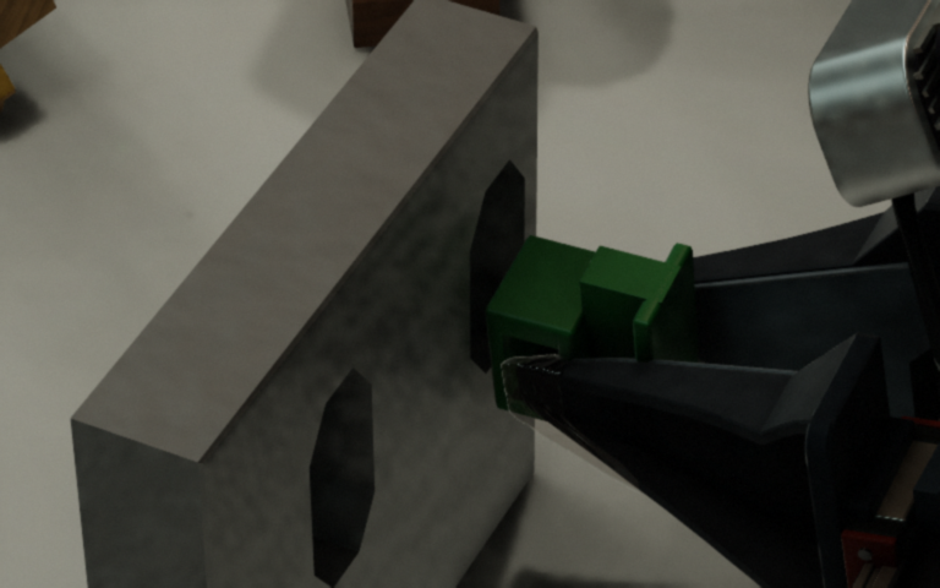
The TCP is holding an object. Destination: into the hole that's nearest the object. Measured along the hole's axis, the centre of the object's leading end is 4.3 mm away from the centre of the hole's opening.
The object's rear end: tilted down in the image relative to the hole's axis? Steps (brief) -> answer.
Leading end at (510, 320)
20 mm back along its center line: (608, 346)
If it were straight, that would be at (606, 351)
The difference has a component of 5.0 px up in the image
At about 5.33 px/mm, that's 5.0 / 5.33 = 0.9 mm
Its rear end leans asin(0.9 / 20) = 3° that way, so its leading end points down in the image
Answer: no
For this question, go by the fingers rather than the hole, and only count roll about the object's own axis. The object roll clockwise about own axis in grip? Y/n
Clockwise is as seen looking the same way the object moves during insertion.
no
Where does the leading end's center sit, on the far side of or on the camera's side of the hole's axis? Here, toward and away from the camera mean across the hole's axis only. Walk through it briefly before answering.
Leading end at (510, 320), hole at (497, 268)
Gap along the axis ≈ 4.3 mm
Pushed straight in, it lands at (490, 314)
Its miss has a component of 7.1 px away from the camera
Scale that way ≈ 1.72 px/mm
Offset = 7.1 / 1.72 = 4.1 mm
Answer: far side
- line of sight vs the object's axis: 71°
